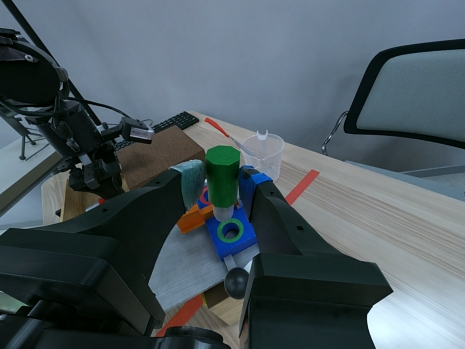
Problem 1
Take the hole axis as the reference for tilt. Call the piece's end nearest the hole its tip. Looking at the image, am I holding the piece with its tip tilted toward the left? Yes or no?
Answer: Yes

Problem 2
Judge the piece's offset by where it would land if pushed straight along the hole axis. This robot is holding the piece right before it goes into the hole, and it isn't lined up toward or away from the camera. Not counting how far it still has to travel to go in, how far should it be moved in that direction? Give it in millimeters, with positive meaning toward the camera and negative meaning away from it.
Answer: -3.8 mm

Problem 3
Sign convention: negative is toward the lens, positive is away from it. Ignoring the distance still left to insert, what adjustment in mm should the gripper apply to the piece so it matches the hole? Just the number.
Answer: 3.8
